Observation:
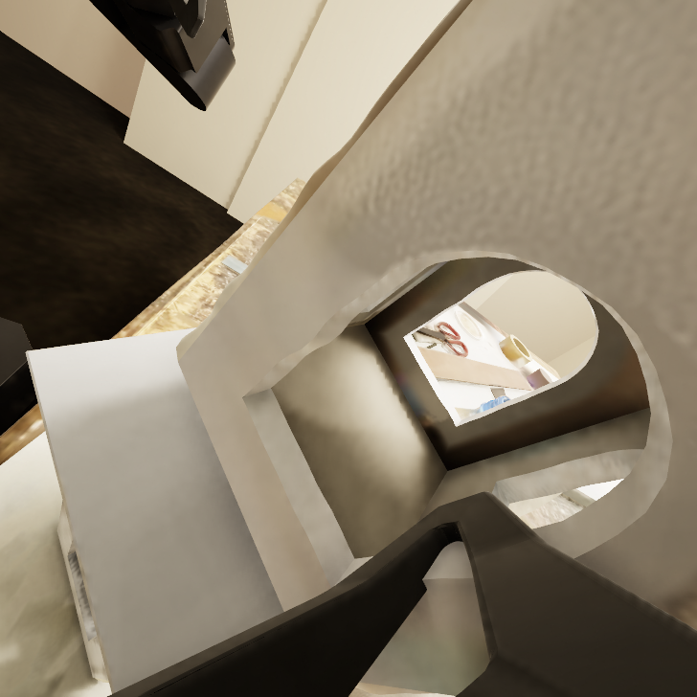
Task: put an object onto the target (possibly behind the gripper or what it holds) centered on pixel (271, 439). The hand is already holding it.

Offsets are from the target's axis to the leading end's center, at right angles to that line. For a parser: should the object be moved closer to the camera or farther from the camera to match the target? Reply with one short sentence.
It should be moved closer to the camera.
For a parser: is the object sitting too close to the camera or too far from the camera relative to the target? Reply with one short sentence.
It is too far from the camera.
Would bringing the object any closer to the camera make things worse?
No
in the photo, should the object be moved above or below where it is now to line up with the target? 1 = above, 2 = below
1
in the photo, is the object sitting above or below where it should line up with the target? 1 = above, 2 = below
2
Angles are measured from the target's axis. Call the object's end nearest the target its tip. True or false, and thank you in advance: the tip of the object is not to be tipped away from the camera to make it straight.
False
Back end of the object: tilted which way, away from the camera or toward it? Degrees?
Away from the camera, 2°
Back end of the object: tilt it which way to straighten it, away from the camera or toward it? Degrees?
Toward the camera, 2°
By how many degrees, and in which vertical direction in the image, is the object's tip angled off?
7° up
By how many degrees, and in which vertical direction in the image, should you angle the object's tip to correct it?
7° down
